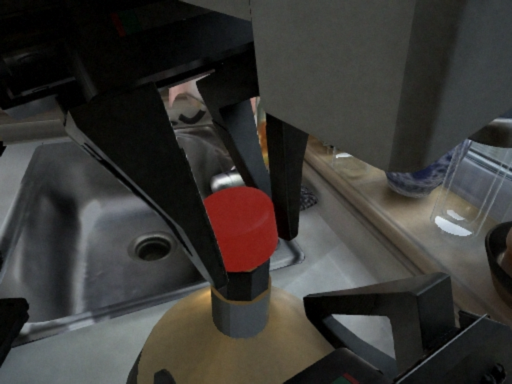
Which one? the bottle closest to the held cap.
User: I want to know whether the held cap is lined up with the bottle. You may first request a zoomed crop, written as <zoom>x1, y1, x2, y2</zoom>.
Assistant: <zoom>170, 190, 300, 320</zoom>
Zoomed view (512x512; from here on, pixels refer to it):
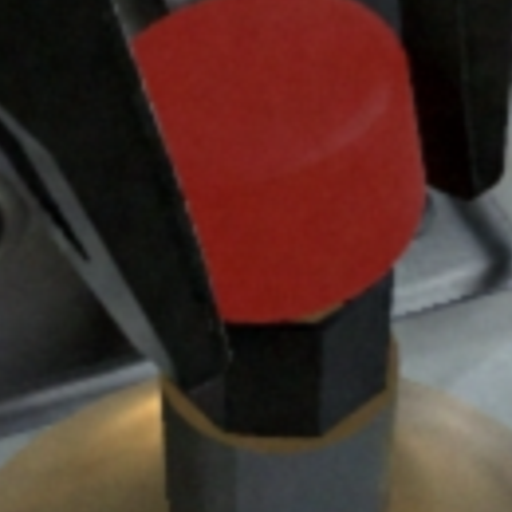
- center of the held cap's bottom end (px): [280, 215]
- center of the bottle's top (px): [280, 247]
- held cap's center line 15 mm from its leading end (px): [255, 110]
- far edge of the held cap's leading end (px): [279, 119]
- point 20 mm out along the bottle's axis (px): [280, 99]
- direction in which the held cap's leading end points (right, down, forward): [0.15, 0.80, 0.58]
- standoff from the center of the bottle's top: 4.6 mm
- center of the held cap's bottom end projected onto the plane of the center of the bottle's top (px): [280, 246]
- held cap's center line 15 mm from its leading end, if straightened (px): [281, 103]
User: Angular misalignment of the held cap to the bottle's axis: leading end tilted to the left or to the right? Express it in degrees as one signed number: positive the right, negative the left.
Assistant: 10
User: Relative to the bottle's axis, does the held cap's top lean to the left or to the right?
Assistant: left
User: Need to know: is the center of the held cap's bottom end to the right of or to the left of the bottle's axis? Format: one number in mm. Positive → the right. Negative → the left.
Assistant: 0.1
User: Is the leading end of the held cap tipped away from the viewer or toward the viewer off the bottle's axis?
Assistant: away
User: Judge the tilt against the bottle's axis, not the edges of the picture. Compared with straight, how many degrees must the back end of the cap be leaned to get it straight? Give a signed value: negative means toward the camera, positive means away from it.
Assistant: +4°
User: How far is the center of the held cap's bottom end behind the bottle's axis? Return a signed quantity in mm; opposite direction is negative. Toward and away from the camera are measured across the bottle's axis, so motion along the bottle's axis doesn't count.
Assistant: 0.0
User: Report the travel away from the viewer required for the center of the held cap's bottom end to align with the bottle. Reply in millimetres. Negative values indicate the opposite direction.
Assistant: 0.0
